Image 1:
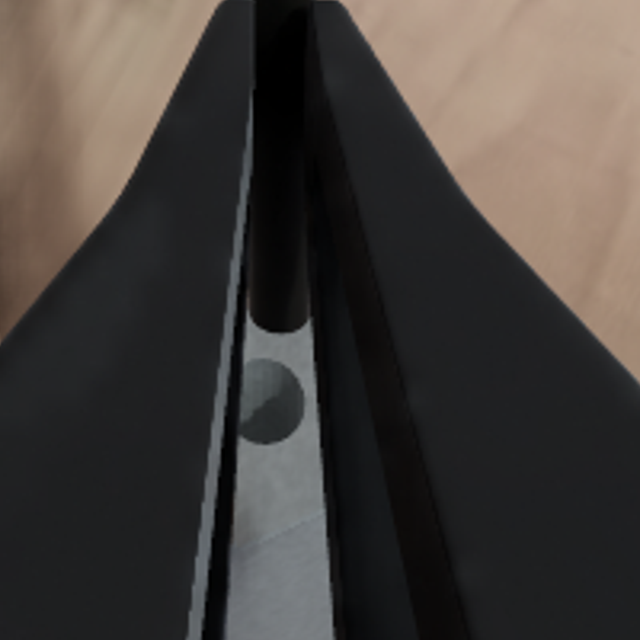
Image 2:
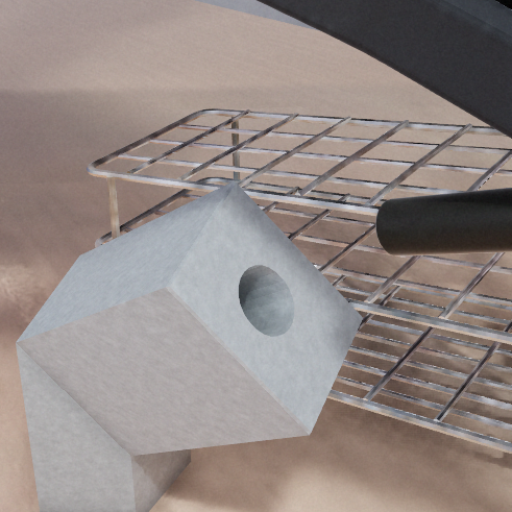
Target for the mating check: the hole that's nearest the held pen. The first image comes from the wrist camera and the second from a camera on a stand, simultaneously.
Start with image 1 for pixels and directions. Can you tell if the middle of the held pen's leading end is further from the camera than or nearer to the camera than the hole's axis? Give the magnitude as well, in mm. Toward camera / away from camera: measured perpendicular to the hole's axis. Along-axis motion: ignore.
4.8 mm nearer

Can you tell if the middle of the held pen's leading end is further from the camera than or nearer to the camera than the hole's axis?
Nearer

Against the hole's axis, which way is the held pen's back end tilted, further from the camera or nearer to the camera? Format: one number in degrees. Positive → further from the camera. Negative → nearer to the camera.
+14

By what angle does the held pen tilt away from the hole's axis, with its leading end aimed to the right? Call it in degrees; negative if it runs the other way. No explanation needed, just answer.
+1

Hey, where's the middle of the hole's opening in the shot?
(263,399)

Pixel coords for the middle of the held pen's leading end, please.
(279,312)

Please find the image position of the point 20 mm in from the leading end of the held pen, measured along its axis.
(280,168)

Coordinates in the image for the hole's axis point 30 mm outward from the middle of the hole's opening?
(264,261)

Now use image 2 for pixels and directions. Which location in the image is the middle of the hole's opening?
(266,300)

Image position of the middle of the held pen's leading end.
(389,227)

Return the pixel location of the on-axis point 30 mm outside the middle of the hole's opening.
(432,250)

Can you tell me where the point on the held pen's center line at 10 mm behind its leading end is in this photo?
(465,222)

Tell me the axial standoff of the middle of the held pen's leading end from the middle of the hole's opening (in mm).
27.1

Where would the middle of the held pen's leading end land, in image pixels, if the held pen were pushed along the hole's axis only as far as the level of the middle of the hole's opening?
(246,277)

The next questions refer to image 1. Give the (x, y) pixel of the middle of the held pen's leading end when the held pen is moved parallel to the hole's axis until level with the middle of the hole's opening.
(276,436)

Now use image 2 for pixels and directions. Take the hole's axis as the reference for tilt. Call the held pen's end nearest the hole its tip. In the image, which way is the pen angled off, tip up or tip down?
Tip up

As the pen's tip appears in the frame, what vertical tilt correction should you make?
Tip tilted down

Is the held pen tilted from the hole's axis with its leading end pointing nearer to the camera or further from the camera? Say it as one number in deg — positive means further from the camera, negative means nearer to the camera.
-2
